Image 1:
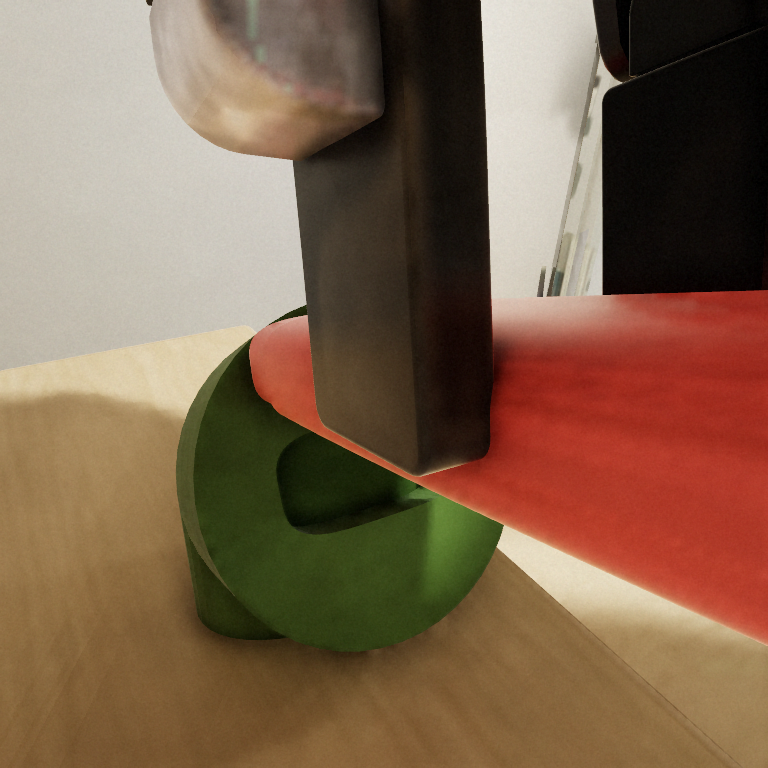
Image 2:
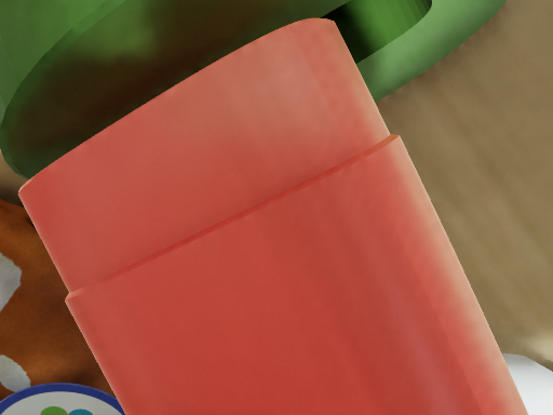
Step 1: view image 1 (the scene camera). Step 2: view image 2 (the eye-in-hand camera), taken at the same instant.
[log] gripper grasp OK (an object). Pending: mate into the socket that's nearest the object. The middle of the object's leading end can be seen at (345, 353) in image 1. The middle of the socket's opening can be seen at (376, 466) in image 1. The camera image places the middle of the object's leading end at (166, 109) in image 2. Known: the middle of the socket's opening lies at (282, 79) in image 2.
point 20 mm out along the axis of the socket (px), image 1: (423, 469)
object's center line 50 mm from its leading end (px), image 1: (496, 378)
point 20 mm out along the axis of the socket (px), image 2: (338, 205)
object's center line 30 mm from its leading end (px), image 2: (288, 349)
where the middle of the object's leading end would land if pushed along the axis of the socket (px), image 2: (149, 66)
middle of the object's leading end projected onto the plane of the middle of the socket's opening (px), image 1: (335, 357)
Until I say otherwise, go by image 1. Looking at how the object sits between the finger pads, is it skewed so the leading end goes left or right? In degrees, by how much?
right, 1°
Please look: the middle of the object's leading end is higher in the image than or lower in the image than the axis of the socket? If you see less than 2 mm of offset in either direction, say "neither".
higher
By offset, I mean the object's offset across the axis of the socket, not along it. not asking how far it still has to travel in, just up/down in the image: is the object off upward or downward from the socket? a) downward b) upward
b
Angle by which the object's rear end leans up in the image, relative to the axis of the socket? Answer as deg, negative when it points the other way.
-13
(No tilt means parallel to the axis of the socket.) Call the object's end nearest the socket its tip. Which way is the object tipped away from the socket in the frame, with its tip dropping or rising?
rising
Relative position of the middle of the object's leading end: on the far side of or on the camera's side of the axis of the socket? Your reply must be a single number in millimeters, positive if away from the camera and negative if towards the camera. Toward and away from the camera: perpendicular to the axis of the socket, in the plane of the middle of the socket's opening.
-6
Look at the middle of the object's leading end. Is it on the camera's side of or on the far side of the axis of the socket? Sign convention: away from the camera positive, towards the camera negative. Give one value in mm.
-6
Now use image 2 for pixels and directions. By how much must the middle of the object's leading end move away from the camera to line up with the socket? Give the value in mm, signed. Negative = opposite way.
21
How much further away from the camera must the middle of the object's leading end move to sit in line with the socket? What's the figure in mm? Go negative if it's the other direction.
21
